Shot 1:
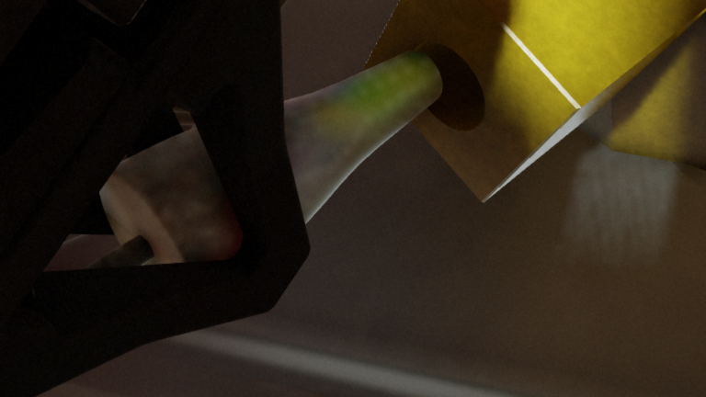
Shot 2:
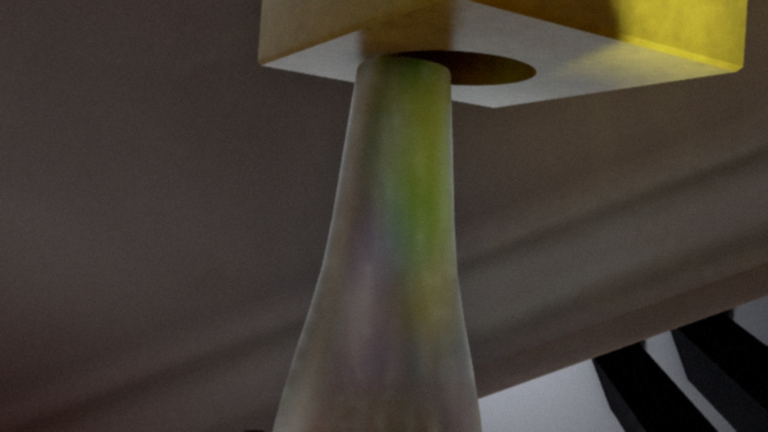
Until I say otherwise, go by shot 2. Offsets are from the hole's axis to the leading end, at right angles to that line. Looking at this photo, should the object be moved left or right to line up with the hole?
It should be moved right.

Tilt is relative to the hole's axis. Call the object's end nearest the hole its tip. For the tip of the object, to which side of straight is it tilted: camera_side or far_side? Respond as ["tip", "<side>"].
["tip", "far_side"]

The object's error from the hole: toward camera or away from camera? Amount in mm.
Toward camera, 0.7 mm.
